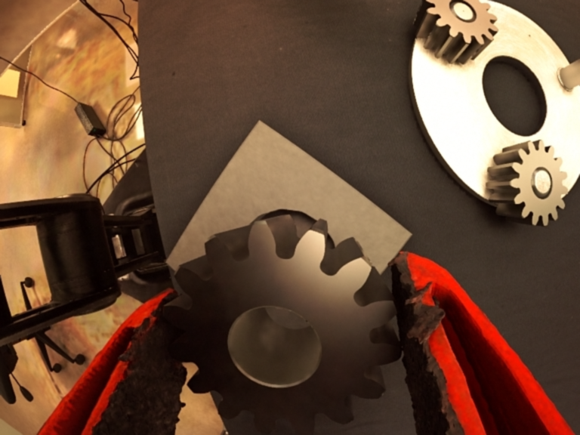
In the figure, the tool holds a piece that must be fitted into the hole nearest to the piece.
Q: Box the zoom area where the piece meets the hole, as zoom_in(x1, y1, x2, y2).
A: zoom_in(190, 120, 460, 390)
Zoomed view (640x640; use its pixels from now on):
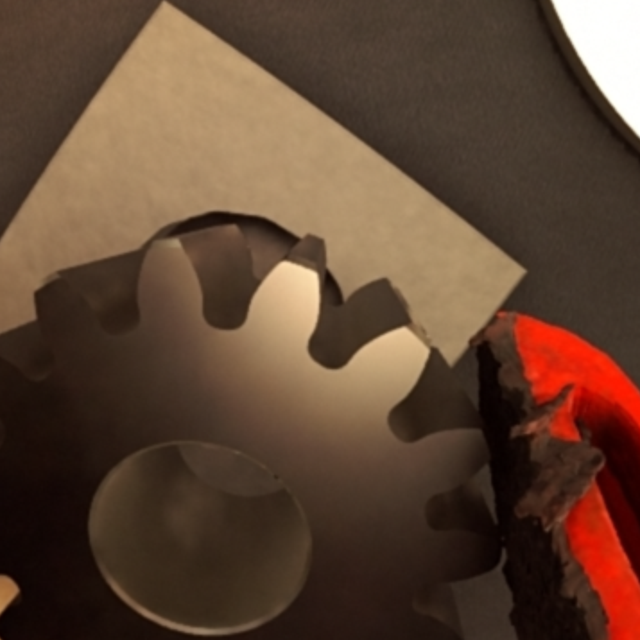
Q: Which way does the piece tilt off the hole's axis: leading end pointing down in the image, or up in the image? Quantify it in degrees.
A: 1 degree down
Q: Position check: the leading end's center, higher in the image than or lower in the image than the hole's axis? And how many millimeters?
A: 3 mm higher
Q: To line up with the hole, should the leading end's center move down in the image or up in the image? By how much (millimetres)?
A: 3 mm down
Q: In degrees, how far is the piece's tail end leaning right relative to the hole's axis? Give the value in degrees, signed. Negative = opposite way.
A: 0
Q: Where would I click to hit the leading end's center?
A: (246, 428)
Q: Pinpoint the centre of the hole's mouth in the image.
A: (224, 335)
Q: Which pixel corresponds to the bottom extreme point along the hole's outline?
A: (225, 449)
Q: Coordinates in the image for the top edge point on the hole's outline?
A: (224, 210)
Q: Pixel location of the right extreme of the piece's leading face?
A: (451, 433)
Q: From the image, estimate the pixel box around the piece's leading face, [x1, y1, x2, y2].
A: [58, 224, 451, 597]
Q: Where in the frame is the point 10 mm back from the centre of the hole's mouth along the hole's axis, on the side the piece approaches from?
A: (215, 347)
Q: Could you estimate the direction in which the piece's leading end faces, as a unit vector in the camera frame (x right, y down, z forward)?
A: [0.15, -0.05, 0.99]
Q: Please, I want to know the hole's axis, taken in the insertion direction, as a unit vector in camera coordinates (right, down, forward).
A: [0.15, -0.07, 0.99]
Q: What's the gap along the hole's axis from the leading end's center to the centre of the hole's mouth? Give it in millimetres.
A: 59 mm
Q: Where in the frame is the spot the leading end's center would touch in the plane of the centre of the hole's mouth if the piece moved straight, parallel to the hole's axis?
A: (288, 319)
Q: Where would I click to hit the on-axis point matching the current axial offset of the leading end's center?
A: (134, 450)
